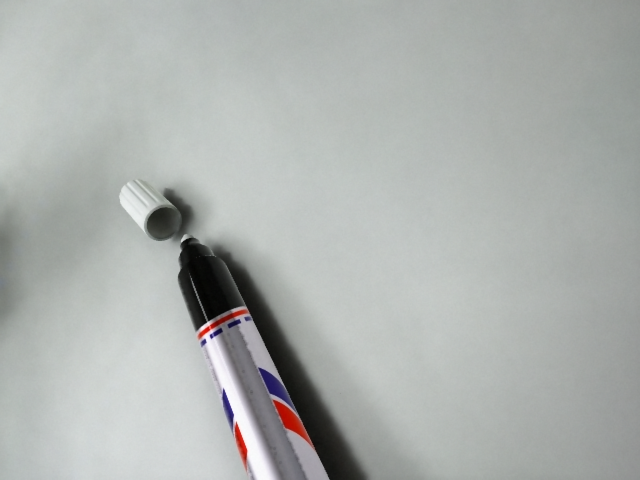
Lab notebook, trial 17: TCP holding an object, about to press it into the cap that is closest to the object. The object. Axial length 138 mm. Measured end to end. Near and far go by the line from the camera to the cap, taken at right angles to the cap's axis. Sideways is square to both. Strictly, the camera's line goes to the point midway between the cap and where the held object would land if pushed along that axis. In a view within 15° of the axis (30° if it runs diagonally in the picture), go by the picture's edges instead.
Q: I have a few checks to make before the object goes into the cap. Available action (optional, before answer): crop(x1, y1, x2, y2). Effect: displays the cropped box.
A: crop(120, 160, 250, 290)
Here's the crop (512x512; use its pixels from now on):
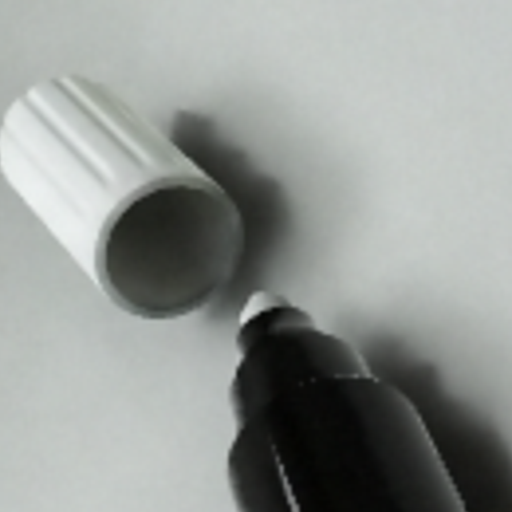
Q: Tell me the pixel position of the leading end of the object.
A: [259, 298]
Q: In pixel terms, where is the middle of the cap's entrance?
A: [171, 249]
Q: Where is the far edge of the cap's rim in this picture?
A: [212, 290]
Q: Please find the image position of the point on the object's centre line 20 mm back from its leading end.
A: [322, 445]
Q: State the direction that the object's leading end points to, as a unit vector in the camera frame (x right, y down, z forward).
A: [-0.40, -0.56, 0.72]
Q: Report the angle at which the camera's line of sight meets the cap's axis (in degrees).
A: 31°
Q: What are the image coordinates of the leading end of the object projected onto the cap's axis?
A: [234, 314]
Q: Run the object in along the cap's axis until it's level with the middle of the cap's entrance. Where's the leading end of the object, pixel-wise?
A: [195, 234]
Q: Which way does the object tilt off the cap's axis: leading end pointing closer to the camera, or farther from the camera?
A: closer
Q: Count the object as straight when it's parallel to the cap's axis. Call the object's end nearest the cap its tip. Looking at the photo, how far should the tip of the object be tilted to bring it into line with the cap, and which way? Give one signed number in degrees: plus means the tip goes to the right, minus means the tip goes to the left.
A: -13°
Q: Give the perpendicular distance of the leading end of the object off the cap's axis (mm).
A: 2 mm
